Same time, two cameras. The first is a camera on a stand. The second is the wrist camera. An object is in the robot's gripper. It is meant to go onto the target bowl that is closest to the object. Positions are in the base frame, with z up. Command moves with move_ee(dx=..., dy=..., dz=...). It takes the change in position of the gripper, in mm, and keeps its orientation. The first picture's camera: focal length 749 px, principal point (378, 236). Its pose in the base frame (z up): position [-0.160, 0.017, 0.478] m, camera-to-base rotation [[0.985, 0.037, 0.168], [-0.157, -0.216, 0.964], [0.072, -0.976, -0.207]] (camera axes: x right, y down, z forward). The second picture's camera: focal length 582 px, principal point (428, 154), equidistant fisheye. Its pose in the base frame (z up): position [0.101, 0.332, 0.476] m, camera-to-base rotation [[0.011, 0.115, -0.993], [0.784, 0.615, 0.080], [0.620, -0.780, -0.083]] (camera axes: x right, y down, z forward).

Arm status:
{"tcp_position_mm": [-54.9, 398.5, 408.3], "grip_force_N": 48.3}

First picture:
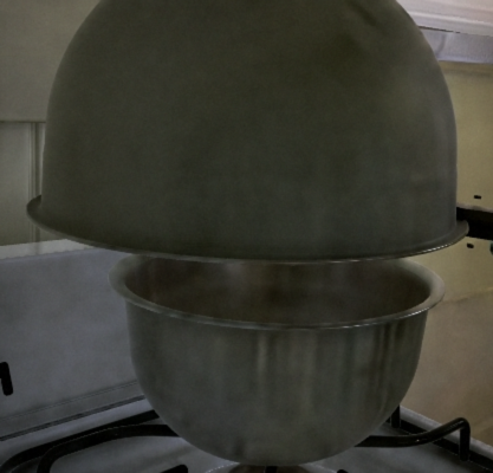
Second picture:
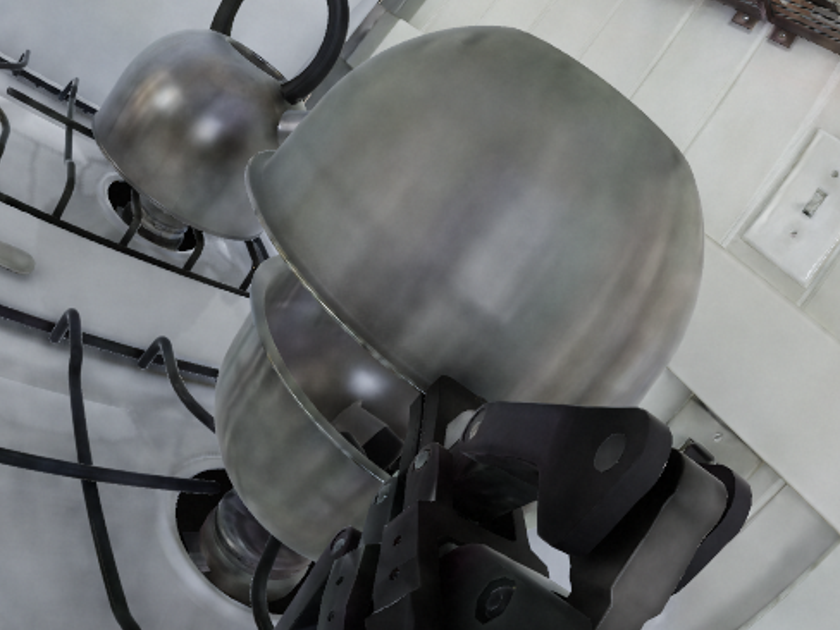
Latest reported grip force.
48.3 N

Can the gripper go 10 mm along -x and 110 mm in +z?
move_ee(dx=-10.0, dy=0.0, dz=110.0)
